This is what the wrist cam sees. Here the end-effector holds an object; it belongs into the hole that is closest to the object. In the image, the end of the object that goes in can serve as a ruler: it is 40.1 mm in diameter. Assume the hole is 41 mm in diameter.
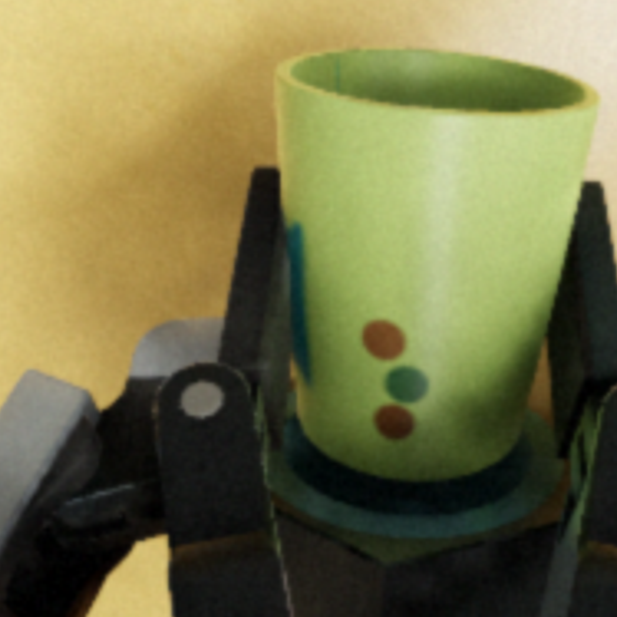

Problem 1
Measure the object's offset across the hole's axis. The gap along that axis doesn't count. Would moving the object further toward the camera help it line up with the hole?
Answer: Yes
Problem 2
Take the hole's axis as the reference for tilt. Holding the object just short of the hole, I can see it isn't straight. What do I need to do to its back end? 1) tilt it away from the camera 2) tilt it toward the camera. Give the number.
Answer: 1
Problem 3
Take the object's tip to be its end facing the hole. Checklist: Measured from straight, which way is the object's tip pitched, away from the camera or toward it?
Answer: The tip is pitched 3° away from the camera.
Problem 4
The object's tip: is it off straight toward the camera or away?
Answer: Away, by 3°.
